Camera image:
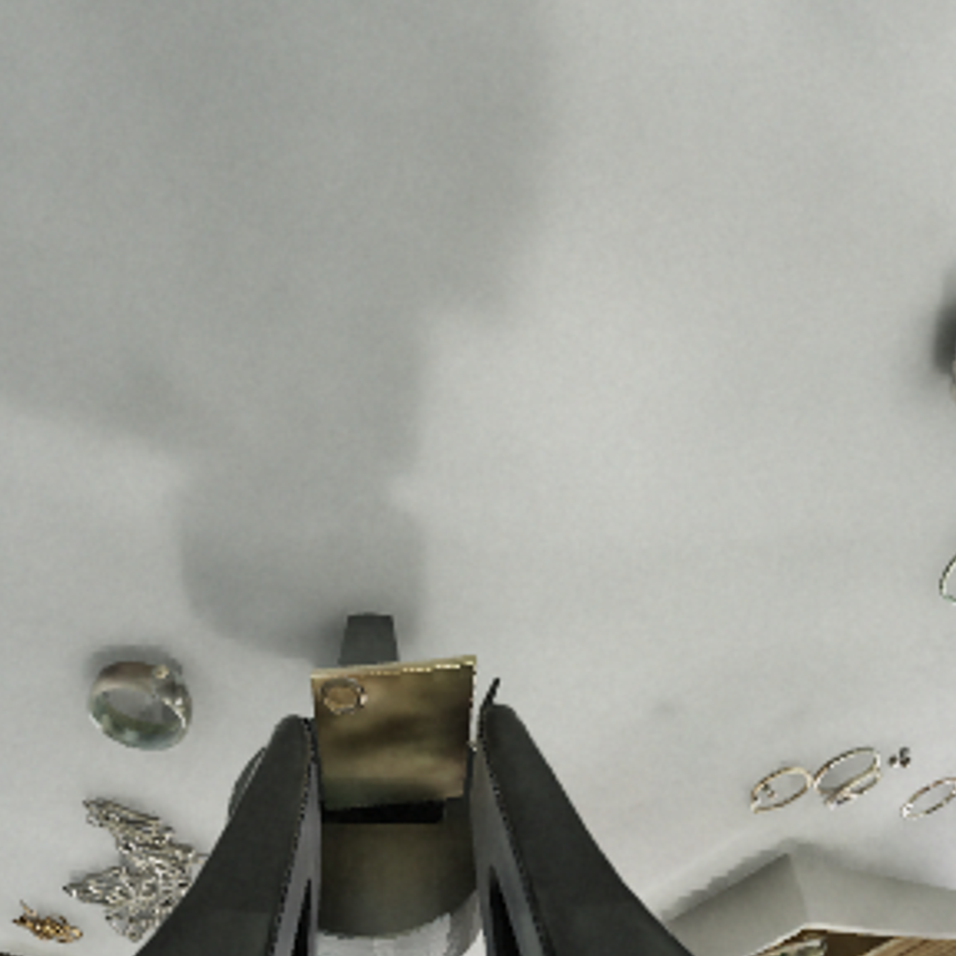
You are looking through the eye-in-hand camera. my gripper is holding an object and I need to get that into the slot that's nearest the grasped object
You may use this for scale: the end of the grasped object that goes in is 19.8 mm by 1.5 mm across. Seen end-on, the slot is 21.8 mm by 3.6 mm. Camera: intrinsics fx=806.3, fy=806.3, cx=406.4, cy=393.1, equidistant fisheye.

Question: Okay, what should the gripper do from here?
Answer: Swing the object's tail end 3° right, pivoting on its leading end. Roll it 6° clockwise, as seen from its tail end. Move the object 4.0 mm left and 0.9 mm closer to the camera. Then push it straight in.

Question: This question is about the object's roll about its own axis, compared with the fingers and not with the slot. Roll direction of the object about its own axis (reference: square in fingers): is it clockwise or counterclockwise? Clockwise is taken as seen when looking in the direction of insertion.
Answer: Counterclockwise
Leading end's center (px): (395, 801)
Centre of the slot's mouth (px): (366, 812)
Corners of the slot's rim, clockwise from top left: (288, 800), (444, 801), (445, 823), (286, 821)
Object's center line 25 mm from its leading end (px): (384, 692)
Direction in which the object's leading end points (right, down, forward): [0.04, 0.86, 0.50]
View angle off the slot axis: 31°
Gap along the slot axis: 1.6 mm
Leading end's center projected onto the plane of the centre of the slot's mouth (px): (395, 807)
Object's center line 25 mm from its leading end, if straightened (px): (396, 689)
